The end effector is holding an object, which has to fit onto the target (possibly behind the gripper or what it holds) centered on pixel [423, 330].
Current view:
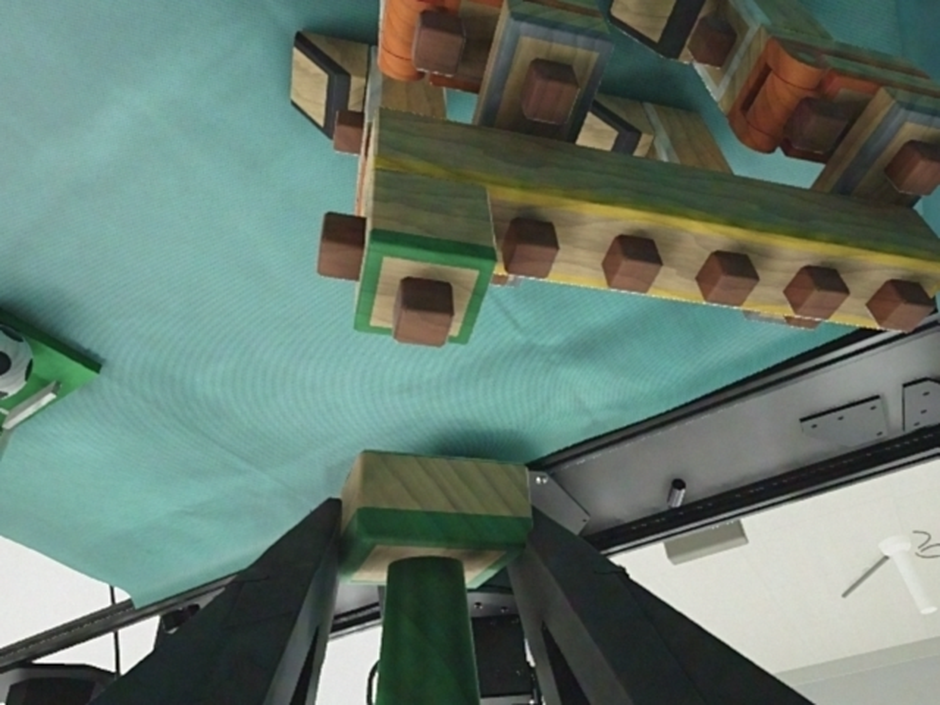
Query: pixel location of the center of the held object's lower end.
(424, 485)
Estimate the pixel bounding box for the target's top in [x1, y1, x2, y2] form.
[393, 308, 455, 351]
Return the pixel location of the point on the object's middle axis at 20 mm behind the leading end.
(425, 589)
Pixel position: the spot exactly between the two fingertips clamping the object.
(424, 506)
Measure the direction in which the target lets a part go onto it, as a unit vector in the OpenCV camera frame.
[-0.07, -0.74, 0.67]
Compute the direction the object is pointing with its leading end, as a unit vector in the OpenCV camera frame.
[-0.05, -0.85, 0.52]
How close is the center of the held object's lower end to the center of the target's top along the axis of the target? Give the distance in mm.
44 mm
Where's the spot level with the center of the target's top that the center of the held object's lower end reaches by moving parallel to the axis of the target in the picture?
(420, 324)
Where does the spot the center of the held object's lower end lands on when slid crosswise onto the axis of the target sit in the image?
(428, 490)
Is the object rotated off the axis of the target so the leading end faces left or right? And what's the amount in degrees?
0.7° right
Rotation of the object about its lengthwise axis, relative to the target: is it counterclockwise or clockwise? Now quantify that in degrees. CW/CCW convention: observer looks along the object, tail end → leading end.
4.0° clockwise
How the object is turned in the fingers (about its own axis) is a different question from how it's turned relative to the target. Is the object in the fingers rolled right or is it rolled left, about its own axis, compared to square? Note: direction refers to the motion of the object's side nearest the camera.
right
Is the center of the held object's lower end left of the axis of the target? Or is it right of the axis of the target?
left
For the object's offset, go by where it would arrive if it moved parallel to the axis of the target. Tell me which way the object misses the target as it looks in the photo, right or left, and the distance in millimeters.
Left, 1 millimeter
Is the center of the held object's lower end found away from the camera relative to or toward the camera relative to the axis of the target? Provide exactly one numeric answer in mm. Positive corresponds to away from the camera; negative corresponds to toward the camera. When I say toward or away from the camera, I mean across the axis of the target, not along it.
-2
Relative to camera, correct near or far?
Far
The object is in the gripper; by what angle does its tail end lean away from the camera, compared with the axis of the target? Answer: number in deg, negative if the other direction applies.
10.7
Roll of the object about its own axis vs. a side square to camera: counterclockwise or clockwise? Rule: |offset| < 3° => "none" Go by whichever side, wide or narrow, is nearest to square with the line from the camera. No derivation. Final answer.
clockwise
